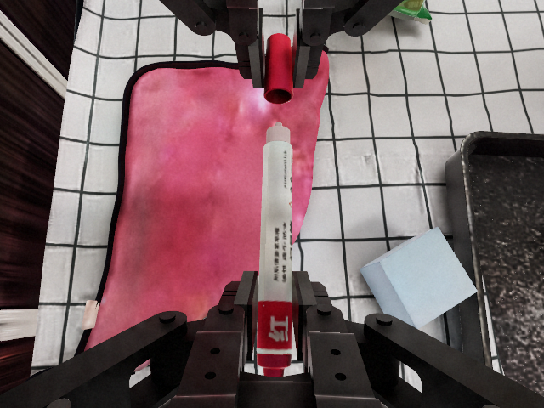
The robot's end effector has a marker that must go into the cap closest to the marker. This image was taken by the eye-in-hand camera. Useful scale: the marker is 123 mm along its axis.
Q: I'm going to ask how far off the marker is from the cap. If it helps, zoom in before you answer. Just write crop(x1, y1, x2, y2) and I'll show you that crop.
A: crop(200, 60, 380, 240)
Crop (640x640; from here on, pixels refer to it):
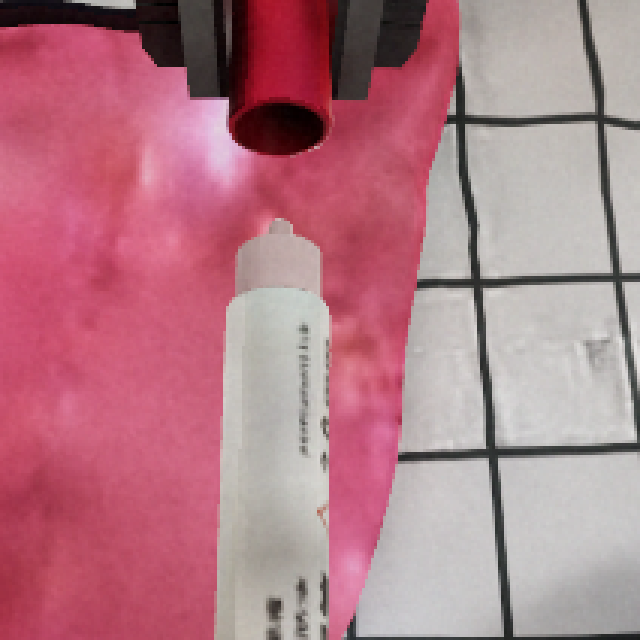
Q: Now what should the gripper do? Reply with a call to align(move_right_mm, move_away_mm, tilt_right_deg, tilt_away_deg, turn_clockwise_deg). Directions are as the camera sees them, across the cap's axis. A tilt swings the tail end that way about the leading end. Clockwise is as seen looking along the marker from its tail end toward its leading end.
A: align(0.0, 1.7, 1, 4, 0)
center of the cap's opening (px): [279, 129]
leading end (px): [279, 220]
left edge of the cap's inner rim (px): [235, 129]
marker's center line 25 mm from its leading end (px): [277, 371]
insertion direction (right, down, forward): [0.01, -0.97, 0.26]
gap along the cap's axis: 16.6 mm
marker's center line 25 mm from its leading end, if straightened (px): [279, 376]
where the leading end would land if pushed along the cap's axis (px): [280, 123]
